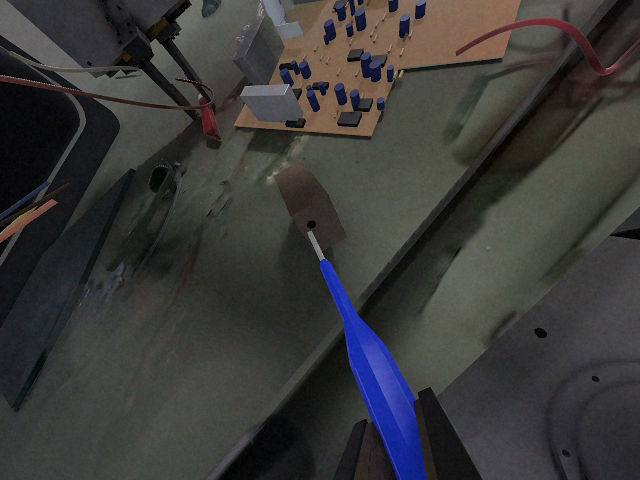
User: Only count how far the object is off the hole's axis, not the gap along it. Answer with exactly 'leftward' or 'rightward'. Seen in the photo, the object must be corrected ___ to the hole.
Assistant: rightward
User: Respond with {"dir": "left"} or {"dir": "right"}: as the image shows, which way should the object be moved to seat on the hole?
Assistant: {"dir": "right"}
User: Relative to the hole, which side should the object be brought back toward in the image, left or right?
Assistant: Right
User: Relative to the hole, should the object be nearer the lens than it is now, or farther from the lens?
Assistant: Farther
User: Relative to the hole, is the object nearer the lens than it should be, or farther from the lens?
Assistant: Nearer
